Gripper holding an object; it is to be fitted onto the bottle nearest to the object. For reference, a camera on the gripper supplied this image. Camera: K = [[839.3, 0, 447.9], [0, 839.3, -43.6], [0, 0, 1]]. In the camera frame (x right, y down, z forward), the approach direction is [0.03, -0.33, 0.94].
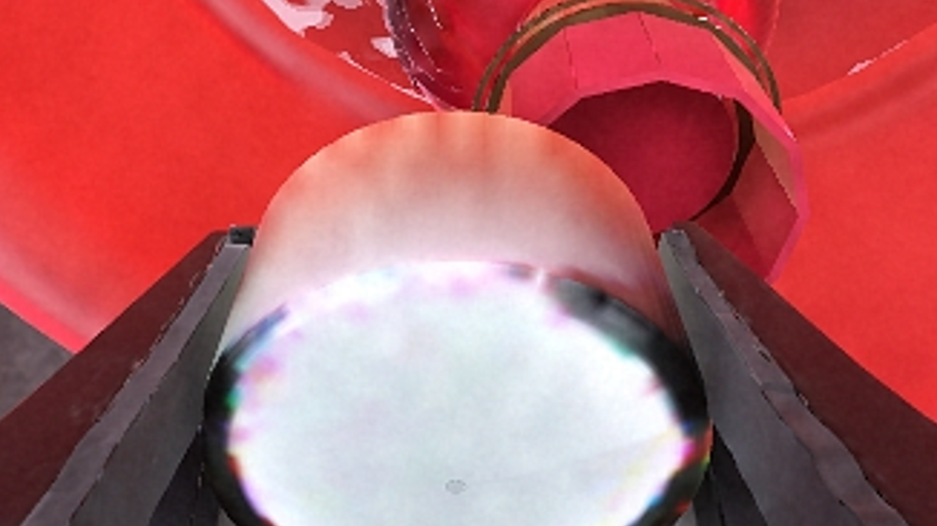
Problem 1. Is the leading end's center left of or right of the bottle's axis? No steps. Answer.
left

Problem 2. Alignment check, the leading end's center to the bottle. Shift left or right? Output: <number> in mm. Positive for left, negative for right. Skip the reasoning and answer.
-24

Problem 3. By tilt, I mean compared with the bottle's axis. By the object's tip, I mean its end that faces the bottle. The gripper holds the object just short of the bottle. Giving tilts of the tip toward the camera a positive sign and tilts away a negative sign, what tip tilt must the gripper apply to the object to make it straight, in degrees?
-5°

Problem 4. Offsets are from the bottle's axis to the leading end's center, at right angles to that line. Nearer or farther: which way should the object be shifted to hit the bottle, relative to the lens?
Farther

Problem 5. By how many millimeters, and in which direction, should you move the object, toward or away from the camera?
4 mm away from the camera

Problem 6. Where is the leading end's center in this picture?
[453, 274]

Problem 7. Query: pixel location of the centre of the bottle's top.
[650, 212]

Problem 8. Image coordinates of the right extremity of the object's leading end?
[653, 251]

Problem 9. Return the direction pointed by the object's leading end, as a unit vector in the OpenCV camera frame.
[0.00, -0.40, 0.92]

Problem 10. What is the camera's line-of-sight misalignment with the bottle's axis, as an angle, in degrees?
38

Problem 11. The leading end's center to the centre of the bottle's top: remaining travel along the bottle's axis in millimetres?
13 mm

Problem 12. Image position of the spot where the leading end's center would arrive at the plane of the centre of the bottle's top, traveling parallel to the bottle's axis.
[456, 207]

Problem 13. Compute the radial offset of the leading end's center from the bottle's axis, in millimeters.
25

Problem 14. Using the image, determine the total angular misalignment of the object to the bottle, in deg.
5
